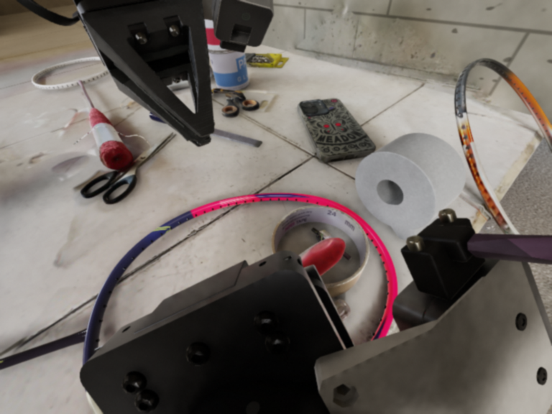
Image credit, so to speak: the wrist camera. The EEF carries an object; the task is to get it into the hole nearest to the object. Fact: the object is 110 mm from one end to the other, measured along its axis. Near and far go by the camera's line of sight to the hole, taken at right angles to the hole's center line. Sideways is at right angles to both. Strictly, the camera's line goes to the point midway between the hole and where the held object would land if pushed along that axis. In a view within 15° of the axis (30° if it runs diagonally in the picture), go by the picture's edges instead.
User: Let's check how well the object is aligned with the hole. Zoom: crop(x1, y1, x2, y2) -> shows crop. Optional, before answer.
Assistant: crop(260, 110, 450, 300)
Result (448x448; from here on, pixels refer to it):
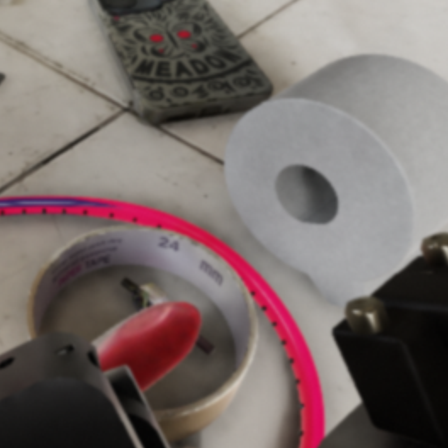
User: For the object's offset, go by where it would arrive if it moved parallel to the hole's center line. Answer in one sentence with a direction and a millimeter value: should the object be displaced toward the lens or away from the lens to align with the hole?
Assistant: It should be displaced 2.7 mm away from the lens.
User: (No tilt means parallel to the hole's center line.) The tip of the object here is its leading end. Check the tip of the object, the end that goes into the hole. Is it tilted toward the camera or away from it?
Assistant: Toward the camera
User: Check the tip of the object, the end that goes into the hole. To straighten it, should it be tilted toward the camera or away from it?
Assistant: Away from it
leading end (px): (195, 310)
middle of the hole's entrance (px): (305, 195)
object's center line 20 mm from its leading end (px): (148, 344)
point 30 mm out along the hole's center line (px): (252, 233)
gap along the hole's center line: 69.2 mm
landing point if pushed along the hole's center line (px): (327, 211)
